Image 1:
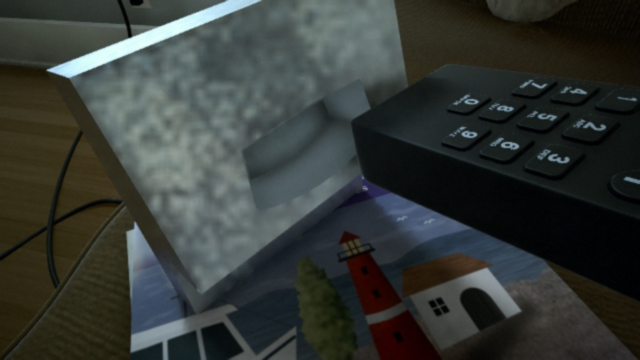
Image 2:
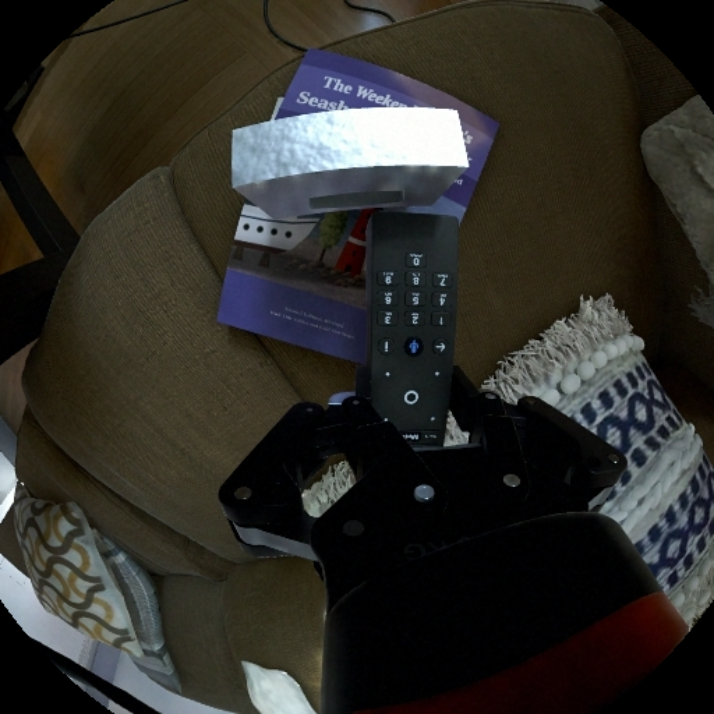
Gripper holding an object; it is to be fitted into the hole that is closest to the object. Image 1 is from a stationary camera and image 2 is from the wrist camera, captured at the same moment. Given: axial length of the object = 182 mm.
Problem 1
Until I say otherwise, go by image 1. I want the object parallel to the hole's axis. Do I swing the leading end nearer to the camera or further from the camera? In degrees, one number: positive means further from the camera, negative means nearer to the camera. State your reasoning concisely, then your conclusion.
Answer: If it were straight, the object would be seen about 52° from end-on
It's seen about 49° from end-on
Its rear end leans 52 - 49 = 3° nearer to the camera, so its leading end points further from the camera
So: -3

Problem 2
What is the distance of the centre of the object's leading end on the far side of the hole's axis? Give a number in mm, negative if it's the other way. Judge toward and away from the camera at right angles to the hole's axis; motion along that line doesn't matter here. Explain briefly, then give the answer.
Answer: Image 1: leading end at (404, 122), hole at (316, 145)
Image 2: leading end at (412, 215), hole at (356, 199)
Let g be the gap along the axis, d the offset away from image 1's camera, and s the offset downward in image 1
s ≈ -12.6 mm
In image 1 it looks 24.2 mm out along the axis: 0.66 g + 0.75 d + 0.06 s = 24.2
In image 2 it looks 10.2 mm out along the axis: 0.96 g + 0.18 d + 0.23 s = 10.2
Solving: g = 8.9 mm, d = 25.5 mm
So: 25.5

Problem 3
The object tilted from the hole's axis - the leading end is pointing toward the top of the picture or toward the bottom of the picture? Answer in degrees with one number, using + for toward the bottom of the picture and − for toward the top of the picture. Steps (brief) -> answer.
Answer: Leading end at (404, 122)
50 mm back along its center line: (572, 168)
If it were straight, that would be at (581, 154)
The difference has a component of 15.7 px toward the bottom of the picture
At about 4.61 px/mm, that's 15.7 / 4.61 = 3.4 mm
Its rear end leans asin(3.4 / 50) = 4° that way, so its leading end points toward the top of the picture
So: -4
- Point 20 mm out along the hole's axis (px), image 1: (366, 160)
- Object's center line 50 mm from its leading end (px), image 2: (411, 310)
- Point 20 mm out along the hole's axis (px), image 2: (360, 237)
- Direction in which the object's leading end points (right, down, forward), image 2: [0.00, -0.97, -0.24]
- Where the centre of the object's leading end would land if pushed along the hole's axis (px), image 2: (410, 199)
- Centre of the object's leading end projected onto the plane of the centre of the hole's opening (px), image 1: (382, 118)

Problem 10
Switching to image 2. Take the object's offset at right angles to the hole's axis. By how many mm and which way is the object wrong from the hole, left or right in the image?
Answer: 27.2 mm right

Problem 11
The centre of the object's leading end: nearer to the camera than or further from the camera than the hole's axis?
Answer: Further

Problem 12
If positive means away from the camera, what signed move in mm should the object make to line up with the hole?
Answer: -8.4 mm
